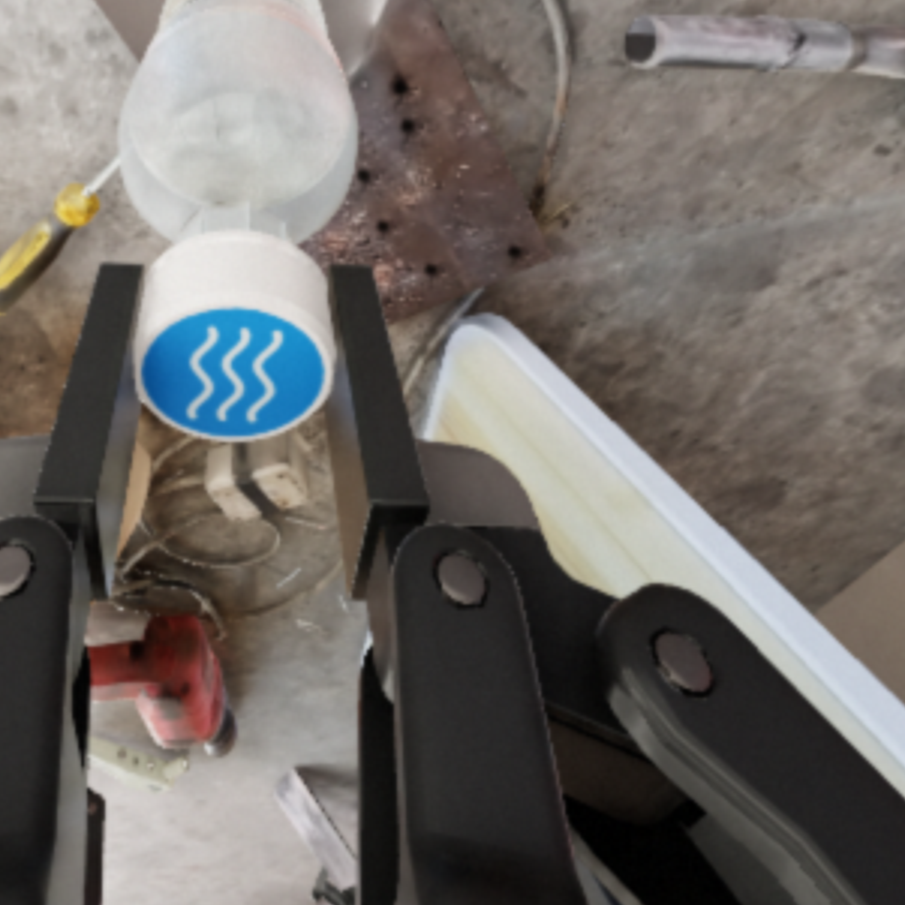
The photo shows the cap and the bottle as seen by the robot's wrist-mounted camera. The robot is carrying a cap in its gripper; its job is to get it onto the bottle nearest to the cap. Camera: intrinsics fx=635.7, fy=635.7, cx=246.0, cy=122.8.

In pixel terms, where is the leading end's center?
(235, 307)
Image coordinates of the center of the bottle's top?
(233, 276)
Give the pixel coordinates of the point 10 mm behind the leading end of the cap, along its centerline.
(234, 355)
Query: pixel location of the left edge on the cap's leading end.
(138, 306)
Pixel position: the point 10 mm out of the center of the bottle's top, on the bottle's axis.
(233, 309)
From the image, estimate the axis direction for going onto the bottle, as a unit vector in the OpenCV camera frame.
[0.00, -0.45, 0.89]
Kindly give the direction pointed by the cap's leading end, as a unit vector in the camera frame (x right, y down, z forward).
[0.00, -0.46, 0.89]
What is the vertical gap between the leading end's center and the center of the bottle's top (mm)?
28 mm
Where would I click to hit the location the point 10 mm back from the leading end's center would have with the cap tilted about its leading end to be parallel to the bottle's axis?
(234, 355)
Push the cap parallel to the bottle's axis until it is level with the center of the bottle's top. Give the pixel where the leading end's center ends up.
(236, 211)
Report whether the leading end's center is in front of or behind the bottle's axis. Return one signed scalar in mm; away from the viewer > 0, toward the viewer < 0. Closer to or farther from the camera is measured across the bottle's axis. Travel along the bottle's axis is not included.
-17
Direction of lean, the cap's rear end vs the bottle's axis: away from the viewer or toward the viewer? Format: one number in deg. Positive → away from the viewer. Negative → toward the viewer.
0
